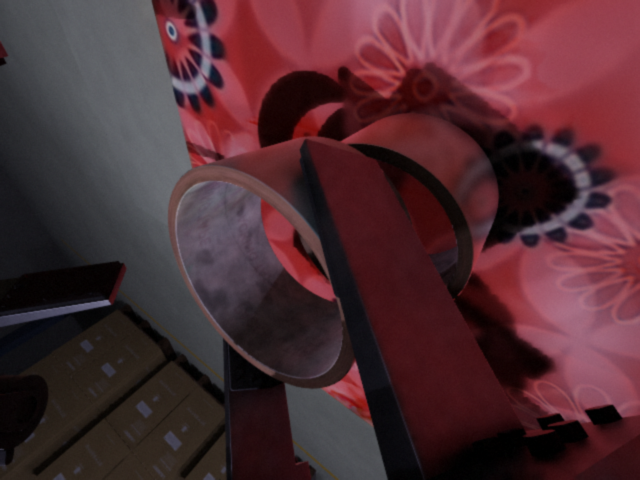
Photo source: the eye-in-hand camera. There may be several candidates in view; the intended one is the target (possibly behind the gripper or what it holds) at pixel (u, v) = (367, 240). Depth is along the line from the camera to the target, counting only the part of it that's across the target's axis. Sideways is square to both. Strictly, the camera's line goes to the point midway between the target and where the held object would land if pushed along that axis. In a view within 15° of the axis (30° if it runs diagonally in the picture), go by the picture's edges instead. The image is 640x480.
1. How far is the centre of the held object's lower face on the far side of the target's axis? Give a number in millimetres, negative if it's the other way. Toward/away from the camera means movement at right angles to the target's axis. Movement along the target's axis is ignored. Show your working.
Leading end at (322,233), target at (367,240)
Gap along the axis ≈ 9.1 mm
Pushed straight on, it lands at (333,224)
Its miss has a component of 13.6 px away from the camera
Scale that way ≈ 1.54 px/mm
Offset = 13.6 / 1.54 = 8.8 mm
So: 8.8
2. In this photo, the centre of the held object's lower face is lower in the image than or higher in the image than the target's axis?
higher
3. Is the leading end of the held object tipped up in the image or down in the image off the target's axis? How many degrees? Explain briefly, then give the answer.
Leading end at (322,233)
30 mm back along its center line: (279,265)
If it were straight, that would be at (279,271)
The difference has a component of 4.0 px up in the image
At about 2.56 px/mm, that's 4.0 / 2.56 = 1.6 mm
Its tail end leans asin(1.6 / 30) = 3° that way, so its leading end points down in the image
So: down, 3 degrees
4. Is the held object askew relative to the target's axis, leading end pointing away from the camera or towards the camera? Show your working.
Leading end at (322,233)
30 mm back along its center line: (279,265)
If it were straight, that would be at (279,271)
The difference has a component of 4.2 px towards the camera
At about 1.34 px/mm, that's 4.2 / 1.34 = 3.1 mm
Its tail end leans asin(3.1 / 30) = 6° that way, so its leading end points away from the camera
So: away
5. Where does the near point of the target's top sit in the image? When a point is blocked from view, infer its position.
(440,178)
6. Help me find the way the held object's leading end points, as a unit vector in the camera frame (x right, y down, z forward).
[0.56, -0.42, 0.72]
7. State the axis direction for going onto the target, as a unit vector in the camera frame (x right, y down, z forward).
[0.57, -0.51, 0.64]
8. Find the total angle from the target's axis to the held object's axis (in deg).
7 degrees
